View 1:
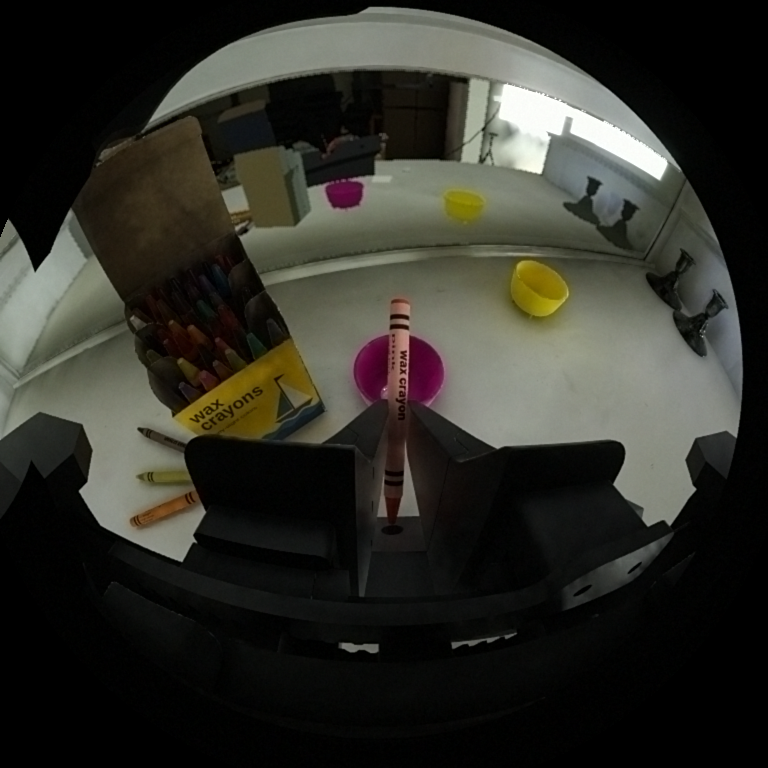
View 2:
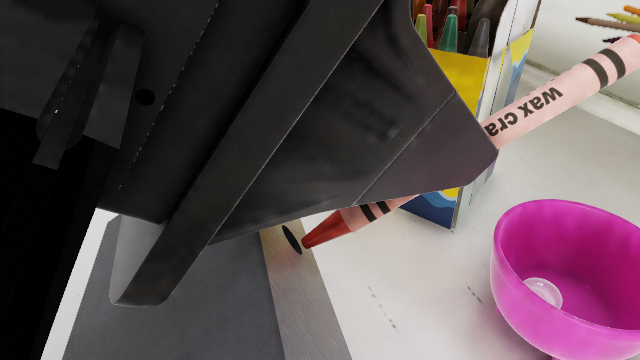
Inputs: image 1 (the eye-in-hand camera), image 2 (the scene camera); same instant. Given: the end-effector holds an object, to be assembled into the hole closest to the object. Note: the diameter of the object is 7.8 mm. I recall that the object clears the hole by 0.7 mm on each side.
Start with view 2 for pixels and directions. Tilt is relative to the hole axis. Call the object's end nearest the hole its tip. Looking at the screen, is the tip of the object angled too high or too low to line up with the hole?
Too high

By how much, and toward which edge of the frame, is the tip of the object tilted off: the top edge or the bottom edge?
3° toward the top edge

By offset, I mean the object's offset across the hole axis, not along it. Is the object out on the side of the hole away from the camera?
Yes

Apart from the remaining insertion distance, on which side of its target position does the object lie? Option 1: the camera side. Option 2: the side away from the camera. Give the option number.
2

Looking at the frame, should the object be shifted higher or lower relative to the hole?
Higher

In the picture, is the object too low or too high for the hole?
It's too low in the picture.

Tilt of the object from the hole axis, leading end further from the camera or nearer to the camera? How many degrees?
5 degrees further

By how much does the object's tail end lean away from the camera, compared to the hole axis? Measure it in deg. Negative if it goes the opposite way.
-5
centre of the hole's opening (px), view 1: (392, 529)
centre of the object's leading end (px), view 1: (391, 523)
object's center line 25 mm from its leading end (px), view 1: (394, 467)
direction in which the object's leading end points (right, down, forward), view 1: [-0.04, 1.00, -0.03]
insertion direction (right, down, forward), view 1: [0.06, 1.00, -0.04]
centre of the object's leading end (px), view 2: (303, 244)
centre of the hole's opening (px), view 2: (292, 239)
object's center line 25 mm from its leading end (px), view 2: (385, 196)
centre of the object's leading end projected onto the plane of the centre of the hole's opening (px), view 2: (299, 247)
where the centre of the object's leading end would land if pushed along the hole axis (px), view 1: (392, 525)
